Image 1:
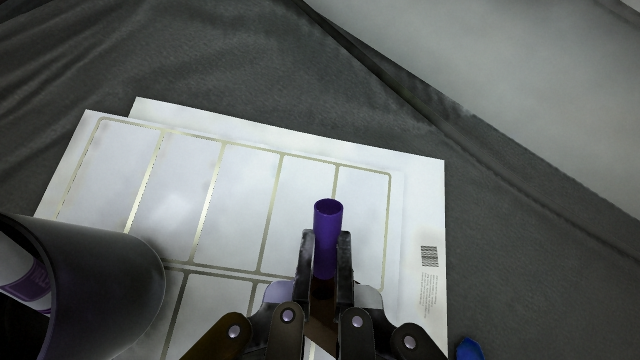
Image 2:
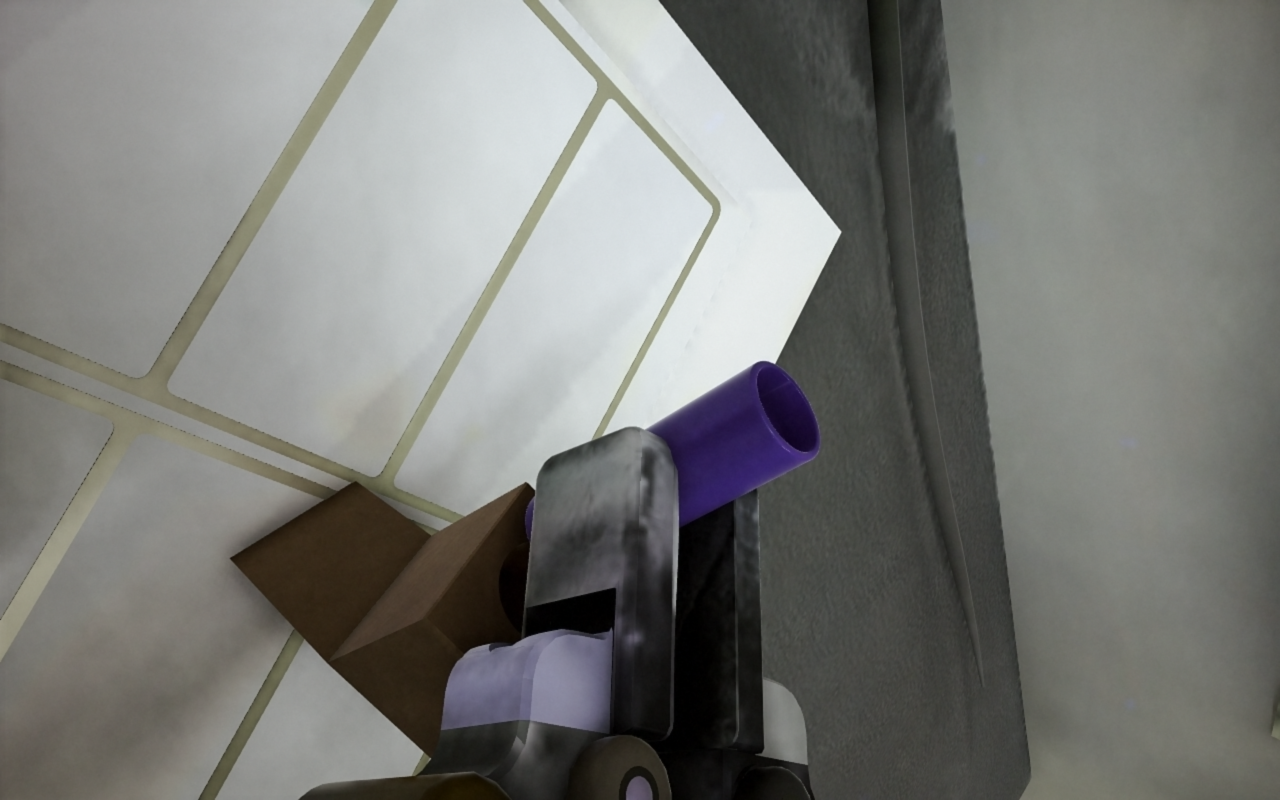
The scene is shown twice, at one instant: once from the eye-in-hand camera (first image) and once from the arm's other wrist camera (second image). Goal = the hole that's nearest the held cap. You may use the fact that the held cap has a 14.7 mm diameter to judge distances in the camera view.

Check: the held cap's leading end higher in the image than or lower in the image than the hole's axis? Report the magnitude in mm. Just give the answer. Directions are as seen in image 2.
higher, 6.7 mm
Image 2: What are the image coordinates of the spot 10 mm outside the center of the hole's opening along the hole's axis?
[583, 574]
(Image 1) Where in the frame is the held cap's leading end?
[324, 269]
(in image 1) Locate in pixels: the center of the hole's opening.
[322, 286]
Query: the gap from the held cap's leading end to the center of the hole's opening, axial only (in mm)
3.8 mm
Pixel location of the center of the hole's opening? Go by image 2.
[542, 591]
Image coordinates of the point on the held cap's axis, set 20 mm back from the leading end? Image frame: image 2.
[653, 483]
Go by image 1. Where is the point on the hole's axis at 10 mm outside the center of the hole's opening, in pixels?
[322, 275]
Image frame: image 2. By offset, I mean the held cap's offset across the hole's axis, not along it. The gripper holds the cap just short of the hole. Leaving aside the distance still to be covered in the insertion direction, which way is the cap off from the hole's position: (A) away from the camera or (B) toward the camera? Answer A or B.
A
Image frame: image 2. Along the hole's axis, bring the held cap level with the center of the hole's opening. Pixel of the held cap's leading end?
[546, 541]
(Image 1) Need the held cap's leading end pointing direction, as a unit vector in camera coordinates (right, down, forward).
[-0.04, 0.86, 0.51]
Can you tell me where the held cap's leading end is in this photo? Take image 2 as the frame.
[561, 534]
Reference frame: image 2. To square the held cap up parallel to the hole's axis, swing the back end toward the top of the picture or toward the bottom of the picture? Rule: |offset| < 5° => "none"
none
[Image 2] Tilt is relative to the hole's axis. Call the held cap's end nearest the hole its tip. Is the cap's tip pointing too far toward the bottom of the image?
Yes
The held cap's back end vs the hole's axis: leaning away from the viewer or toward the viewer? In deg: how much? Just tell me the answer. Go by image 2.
away, 6°
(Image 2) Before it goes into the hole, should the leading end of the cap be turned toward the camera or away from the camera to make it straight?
away
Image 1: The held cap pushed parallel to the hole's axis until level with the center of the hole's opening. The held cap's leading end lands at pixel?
[324, 273]
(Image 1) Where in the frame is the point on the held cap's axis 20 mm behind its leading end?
[325, 243]
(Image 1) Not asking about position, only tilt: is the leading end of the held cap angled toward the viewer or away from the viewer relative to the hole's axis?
toward
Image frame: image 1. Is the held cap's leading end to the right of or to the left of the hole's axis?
right
